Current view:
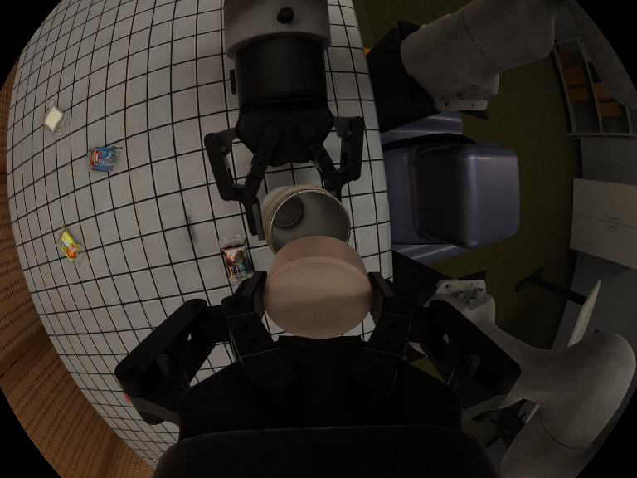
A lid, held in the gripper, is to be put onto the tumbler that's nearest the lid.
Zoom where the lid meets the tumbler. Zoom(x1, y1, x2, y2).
zoom(170, 90, 440, 360)
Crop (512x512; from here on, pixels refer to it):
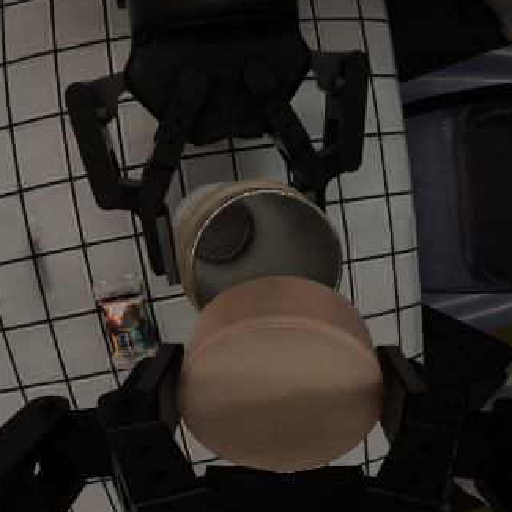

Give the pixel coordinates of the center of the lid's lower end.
(279, 357)

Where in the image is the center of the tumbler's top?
(269, 268)

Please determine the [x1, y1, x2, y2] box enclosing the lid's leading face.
[188, 275, 371, 422]

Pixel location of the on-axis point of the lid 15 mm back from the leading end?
(280, 385)

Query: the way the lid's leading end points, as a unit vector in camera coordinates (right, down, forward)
[-0.01, -0.47, 0.89]

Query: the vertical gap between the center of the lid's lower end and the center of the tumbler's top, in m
0.0120

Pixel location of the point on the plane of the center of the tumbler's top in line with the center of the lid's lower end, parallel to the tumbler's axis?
(272, 346)

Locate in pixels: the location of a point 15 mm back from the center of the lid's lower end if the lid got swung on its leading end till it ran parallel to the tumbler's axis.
(291, 374)

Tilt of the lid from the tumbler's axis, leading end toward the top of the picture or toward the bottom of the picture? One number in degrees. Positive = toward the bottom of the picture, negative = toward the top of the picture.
-16

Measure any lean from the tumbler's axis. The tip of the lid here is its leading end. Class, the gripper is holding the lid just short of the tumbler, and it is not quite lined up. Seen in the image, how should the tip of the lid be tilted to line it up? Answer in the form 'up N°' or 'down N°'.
down 16°

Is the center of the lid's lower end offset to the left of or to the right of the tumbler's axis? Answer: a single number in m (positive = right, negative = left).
+0.0008

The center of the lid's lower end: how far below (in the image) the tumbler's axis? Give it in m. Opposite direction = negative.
+0.0293
